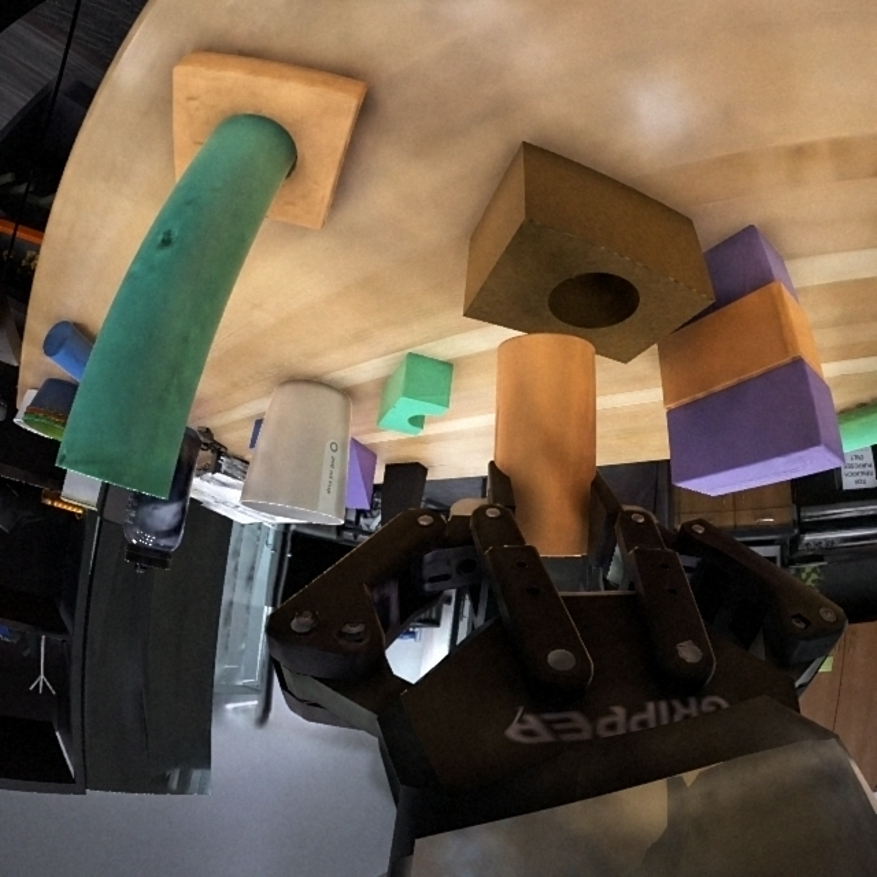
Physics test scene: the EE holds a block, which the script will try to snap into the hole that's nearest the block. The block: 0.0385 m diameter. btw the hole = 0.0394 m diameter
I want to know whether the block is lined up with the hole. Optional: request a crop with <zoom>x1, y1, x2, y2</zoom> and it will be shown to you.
<zoom>330, 170, 790, 630</zoom>
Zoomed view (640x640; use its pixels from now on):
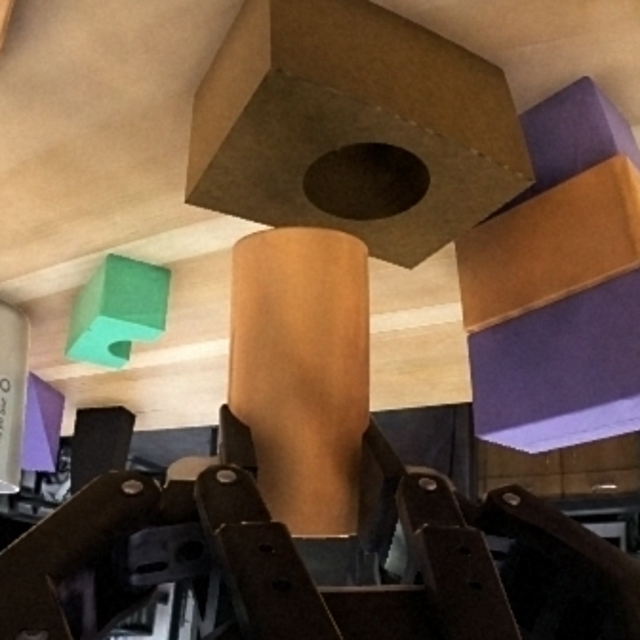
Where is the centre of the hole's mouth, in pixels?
[366, 184]
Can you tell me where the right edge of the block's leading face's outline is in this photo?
[368, 250]
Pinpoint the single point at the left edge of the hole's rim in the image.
[302, 186]
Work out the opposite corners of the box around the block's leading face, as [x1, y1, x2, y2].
[232, 225, 367, 270]
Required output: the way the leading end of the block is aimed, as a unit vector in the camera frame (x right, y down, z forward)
[0.06, -0.99, 0.13]
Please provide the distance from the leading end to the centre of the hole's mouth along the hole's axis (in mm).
25.2 mm
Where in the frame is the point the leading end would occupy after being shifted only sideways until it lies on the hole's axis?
[372, 256]
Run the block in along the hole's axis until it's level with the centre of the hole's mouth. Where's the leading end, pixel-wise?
[298, 178]
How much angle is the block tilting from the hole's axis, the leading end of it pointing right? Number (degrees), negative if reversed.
1
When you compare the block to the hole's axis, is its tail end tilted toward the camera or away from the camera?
away
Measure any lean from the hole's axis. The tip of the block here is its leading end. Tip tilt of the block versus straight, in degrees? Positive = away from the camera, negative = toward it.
-12°
